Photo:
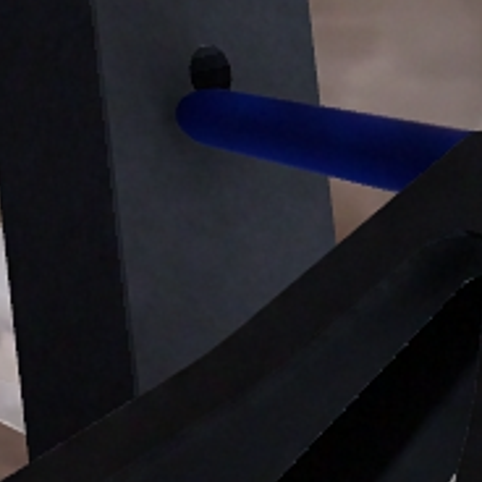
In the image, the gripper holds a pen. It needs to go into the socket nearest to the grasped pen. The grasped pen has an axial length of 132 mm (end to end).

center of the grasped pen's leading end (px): [193, 113]
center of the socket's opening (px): [211, 73]
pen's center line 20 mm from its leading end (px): [282, 131]
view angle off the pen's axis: 34°
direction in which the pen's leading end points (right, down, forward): [-0.54, -0.14, 0.83]
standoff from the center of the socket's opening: 3.2 mm
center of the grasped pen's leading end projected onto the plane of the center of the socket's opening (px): [178, 115]
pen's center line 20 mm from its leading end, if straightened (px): [304, 96]

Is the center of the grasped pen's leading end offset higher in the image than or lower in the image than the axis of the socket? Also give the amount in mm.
5.2 mm lower

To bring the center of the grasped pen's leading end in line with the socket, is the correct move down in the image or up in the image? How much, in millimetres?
5.2 mm up

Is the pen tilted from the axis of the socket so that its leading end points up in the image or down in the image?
up

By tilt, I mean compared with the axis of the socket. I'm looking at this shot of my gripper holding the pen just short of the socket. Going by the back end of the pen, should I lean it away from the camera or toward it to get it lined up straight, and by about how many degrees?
Away from the camera, 13°

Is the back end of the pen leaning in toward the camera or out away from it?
toward

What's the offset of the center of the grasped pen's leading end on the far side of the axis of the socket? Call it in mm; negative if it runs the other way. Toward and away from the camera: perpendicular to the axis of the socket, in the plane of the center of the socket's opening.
-8.2

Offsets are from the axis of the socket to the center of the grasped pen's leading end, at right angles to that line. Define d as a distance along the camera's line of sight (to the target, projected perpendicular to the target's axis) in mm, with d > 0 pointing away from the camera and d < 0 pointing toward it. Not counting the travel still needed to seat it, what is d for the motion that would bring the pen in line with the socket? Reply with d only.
8.2
